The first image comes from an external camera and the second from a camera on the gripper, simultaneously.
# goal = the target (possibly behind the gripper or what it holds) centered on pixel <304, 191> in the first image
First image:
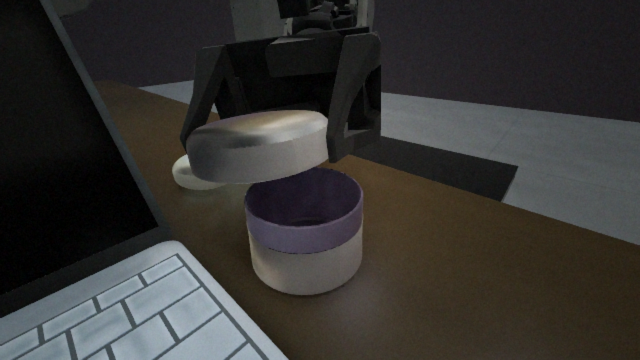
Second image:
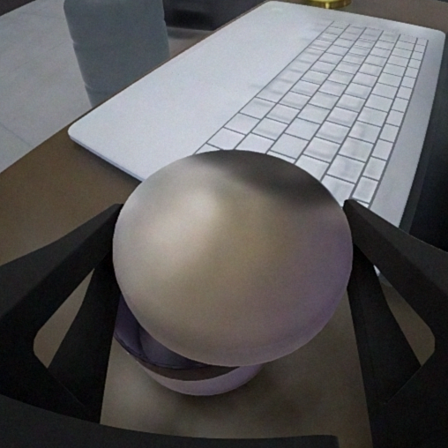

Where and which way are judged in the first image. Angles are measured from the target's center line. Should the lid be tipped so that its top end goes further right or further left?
right
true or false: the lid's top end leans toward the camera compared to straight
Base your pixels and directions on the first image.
false
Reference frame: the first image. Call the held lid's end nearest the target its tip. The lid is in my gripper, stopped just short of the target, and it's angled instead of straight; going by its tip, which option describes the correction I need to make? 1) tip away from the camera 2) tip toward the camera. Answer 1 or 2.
1
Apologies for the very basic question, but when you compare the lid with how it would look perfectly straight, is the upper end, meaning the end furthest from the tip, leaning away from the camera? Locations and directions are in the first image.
Yes
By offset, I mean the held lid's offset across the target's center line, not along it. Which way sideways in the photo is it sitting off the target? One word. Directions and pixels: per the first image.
left
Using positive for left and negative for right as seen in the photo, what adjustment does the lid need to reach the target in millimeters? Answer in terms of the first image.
-18.2 mm
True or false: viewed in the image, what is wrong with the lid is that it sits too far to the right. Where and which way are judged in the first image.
False
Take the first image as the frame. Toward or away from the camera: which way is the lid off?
Away from the camera
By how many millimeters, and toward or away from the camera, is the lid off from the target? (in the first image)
5.8 mm away from the camera.
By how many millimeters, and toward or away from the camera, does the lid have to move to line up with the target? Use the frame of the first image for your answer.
5.8 mm toward the camera.
